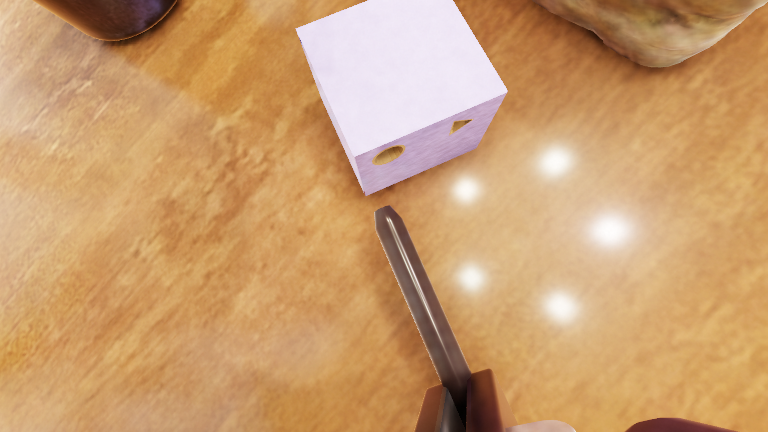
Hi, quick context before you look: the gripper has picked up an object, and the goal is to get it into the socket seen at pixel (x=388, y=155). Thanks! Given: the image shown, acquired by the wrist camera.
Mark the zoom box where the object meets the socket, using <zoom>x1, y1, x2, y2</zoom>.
<zoom>290, 120, 490, 320</zoom>
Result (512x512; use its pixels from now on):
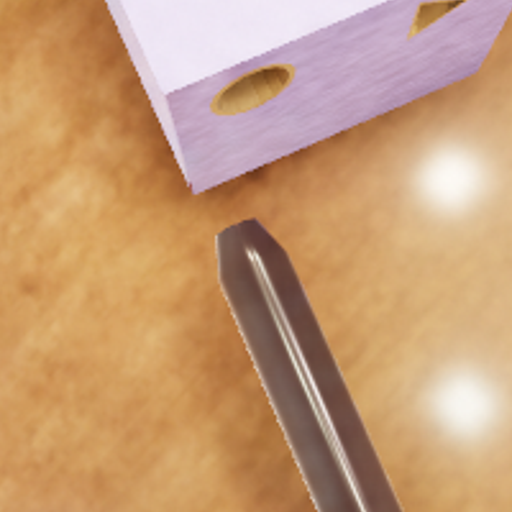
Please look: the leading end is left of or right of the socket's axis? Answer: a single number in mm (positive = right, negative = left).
-8.8
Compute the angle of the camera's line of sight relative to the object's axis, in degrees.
80°
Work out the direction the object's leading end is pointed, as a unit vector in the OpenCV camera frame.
[-0.40, -0.90, 0.16]
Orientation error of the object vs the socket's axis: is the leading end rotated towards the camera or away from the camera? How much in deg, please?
Towards, 4°
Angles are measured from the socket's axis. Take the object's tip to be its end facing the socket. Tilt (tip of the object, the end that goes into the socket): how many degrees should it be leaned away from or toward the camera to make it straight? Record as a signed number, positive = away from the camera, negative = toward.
4°
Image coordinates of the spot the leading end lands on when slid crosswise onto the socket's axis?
(304, 196)
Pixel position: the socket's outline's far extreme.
(257, 104)
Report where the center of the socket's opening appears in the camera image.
(253, 90)
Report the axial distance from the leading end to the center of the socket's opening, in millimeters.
14.6 mm
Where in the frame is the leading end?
(235, 228)
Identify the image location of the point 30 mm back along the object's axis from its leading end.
(342, 471)
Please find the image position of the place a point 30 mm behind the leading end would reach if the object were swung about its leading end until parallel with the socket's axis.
(347, 471)
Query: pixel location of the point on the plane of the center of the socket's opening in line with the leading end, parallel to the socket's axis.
(187, 121)
